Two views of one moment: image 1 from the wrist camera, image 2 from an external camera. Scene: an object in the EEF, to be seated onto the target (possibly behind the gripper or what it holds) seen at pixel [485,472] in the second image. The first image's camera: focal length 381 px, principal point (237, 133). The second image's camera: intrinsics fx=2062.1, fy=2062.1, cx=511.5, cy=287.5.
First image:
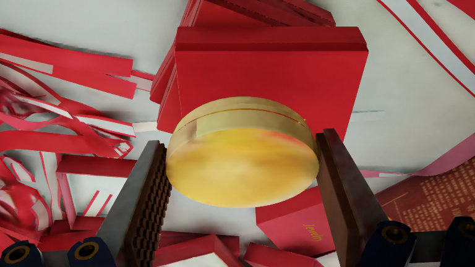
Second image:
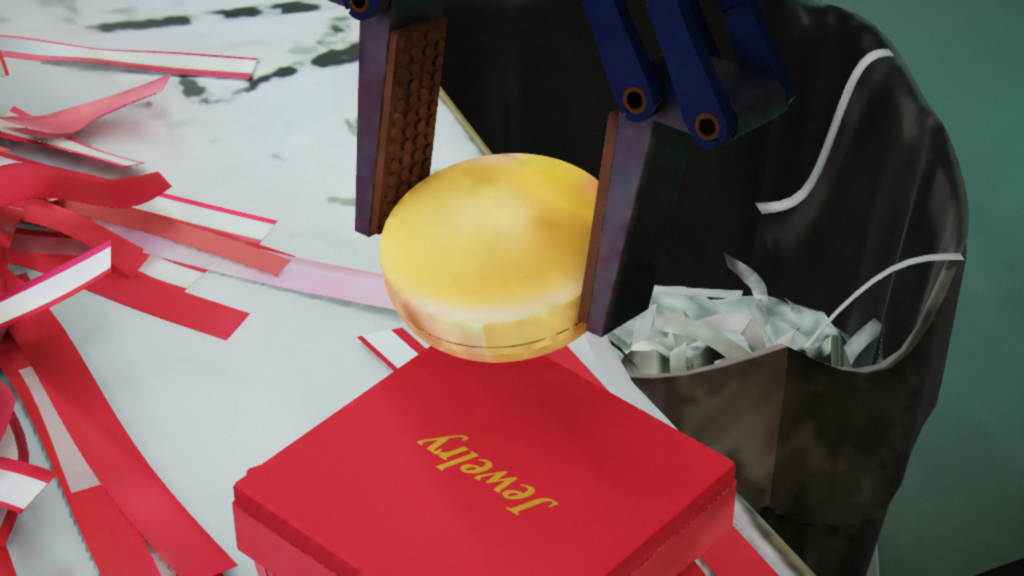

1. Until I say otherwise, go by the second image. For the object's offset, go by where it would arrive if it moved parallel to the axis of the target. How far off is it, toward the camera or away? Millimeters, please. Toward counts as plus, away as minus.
-28.7 mm

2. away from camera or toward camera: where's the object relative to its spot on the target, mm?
away from camera, 28.7 mm

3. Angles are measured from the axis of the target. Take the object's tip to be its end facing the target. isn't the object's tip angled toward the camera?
no

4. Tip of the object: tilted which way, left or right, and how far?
6.4° to the right

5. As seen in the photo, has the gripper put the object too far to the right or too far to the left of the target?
It has put it too far to the right.

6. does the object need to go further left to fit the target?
yes

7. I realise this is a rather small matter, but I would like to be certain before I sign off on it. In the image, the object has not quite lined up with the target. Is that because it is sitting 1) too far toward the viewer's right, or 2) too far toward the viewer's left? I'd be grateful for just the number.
1
